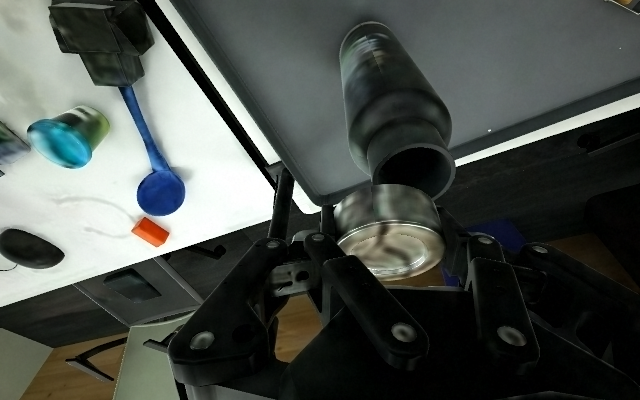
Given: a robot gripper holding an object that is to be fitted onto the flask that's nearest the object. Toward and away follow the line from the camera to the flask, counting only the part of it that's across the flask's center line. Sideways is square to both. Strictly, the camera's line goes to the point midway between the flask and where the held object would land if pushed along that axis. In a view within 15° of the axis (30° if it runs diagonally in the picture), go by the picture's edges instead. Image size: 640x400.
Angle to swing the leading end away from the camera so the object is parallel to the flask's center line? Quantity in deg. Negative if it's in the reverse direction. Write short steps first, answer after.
If it were straight, the object would be seen about 46° from end-on
It's seen about 53° from end-on
Its tail end leans 53 - 46 = 7° away from the camera, so its leading end points towards the camera
Final answer: 7
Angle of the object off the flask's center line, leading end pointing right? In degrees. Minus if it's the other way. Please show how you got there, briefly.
Leading end at (382, 219)
20 mm back along its center line: (387, 250)
If it were straight, that would be at (388, 247)
The difference has a component of 2.2 px left
At about 2.02 px/mm, that's 2.2 / 2.02 = 1.1 mm
Its tail end leans asin(1.1 / 20) = 3° that way, so its leading end points right
Final answer: 3
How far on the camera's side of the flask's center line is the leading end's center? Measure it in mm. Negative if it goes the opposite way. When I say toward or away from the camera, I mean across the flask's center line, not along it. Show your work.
Leading end at (382, 219), flask at (413, 178)
Gap along the axis ≈ 24.3 mm
Pushed straight on, it lands at (376, 190)
Its miss has a component of 2.1 px away from the camera
Scale that way ≈ 1.27 px/mm
Offset = 2.1 / 1.27 = 1.7 mm
Final answer: -1.7
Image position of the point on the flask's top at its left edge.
(373, 189)
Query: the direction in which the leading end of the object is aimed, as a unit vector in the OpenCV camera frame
[0.03, -0.75, 0.66]
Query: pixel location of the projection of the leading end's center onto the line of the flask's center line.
(423, 206)
